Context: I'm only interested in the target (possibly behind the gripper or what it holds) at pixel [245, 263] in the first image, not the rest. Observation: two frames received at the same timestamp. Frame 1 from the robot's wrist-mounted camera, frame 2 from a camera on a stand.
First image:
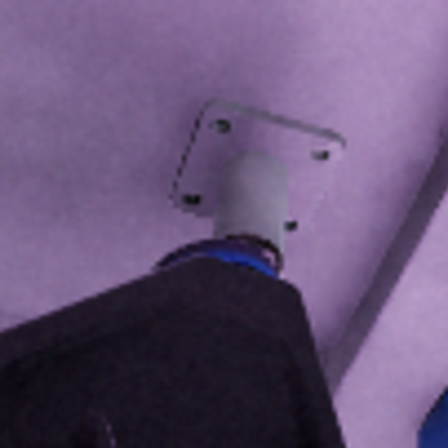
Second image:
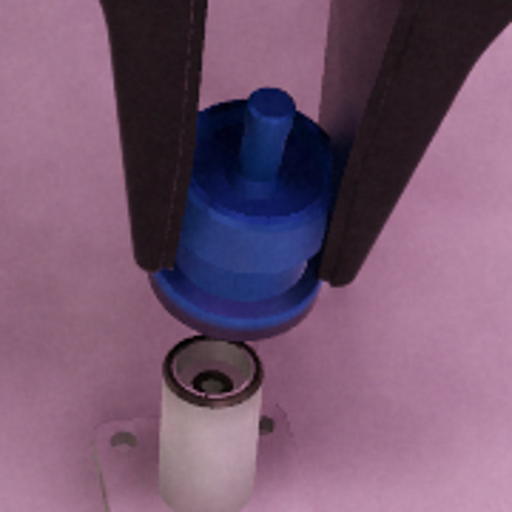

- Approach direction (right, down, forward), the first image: [0.10, -0.52, 0.85]
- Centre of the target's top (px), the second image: [213, 366]

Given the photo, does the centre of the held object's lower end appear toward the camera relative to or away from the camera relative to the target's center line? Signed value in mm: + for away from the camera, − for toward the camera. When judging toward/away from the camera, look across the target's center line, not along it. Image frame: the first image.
-2.9

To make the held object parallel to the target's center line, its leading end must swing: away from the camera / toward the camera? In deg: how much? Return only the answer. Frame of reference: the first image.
1° toward

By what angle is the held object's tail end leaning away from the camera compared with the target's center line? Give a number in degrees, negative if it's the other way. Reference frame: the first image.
-1
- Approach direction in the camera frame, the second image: [-0.12, 0.68, 0.72]
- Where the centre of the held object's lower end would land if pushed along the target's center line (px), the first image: [218, 241]
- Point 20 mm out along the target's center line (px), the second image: [225, 189]
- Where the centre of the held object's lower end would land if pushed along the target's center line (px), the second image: [230, 330]
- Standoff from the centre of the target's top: 6.7 mm

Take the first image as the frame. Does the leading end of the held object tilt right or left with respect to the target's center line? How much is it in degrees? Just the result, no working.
10° left

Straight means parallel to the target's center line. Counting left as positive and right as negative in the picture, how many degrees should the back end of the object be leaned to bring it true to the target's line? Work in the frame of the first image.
10°
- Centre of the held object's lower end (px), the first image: [212, 283]
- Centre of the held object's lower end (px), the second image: [234, 274]
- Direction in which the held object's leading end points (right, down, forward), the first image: [-0.08, -0.52, 0.85]

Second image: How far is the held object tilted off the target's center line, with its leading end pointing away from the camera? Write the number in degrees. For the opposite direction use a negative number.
9

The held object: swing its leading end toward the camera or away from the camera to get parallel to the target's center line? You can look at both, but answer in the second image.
Toward
